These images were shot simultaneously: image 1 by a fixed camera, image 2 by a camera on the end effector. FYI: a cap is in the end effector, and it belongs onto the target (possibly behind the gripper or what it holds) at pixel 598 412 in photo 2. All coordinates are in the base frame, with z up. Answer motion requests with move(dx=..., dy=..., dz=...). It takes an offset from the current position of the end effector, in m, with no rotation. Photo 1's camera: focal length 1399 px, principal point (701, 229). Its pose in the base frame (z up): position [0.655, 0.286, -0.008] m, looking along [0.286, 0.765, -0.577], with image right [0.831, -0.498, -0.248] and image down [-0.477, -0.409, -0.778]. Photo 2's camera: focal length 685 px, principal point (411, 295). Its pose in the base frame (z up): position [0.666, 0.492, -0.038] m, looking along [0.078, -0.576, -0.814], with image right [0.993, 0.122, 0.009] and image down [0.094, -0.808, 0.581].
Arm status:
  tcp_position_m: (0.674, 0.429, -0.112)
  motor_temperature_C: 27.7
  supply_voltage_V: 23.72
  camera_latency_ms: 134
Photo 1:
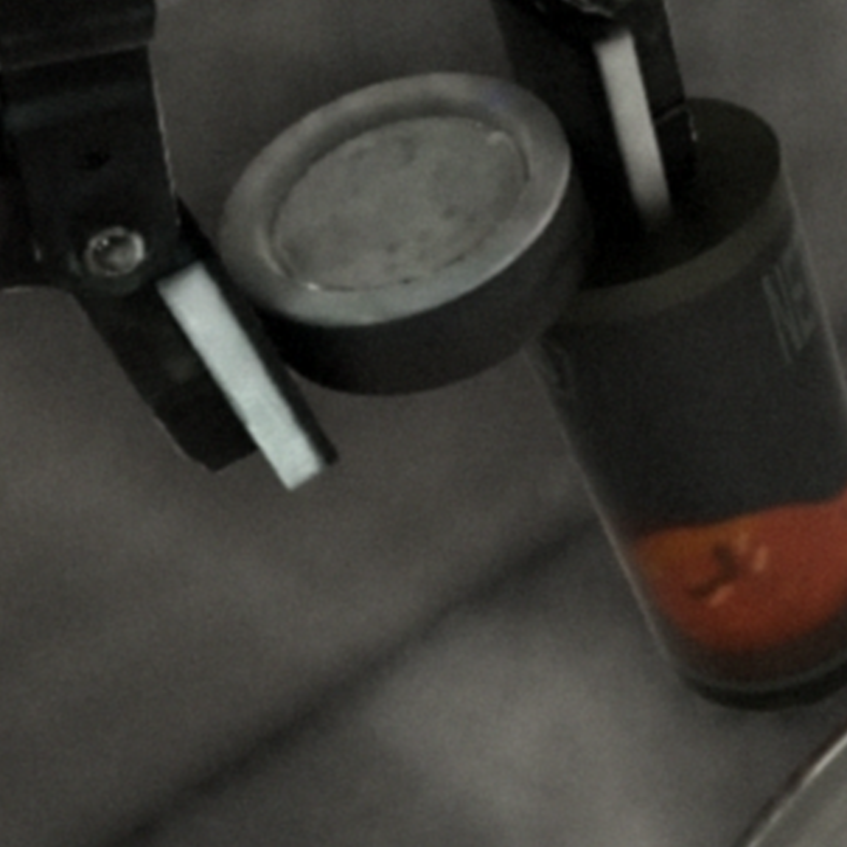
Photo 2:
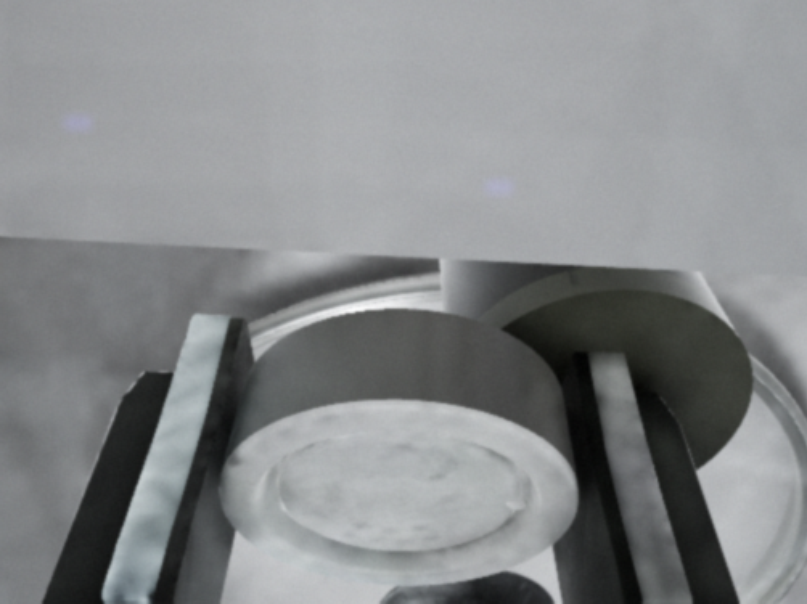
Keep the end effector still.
move(dx=0.000, dy=0.000, dz=0.000)
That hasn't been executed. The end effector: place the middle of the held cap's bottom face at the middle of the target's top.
move(dx=0.027, dy=0.000, dz=-0.004)
